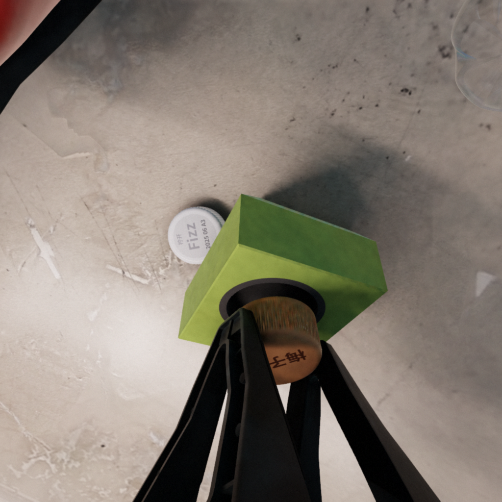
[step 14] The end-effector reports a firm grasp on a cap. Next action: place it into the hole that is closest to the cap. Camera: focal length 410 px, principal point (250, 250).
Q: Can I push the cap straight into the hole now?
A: No. Tilt the cap's tail end 4° left and 8° away from the camera, pivoting on its leading end. Then push it straight in.
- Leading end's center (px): (273, 325)
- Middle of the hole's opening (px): (271, 310)
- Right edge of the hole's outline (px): (317, 309)
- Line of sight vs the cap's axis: 51°
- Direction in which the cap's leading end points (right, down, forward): [-0.05, -0.65, 0.76]
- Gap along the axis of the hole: 5.9 mm
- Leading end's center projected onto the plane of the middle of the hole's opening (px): (272, 311)
